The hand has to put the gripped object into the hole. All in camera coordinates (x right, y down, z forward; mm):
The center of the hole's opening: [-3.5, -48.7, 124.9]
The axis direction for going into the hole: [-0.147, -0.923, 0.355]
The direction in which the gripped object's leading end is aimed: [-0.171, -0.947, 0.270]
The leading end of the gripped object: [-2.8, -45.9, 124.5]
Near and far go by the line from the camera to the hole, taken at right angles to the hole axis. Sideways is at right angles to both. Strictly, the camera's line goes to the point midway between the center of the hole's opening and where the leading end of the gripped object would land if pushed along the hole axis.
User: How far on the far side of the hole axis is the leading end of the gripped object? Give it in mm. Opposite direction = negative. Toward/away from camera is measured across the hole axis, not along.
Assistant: 0.6

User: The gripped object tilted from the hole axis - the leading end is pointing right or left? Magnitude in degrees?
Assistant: 1° left

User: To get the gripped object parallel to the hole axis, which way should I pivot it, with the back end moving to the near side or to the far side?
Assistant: Near side
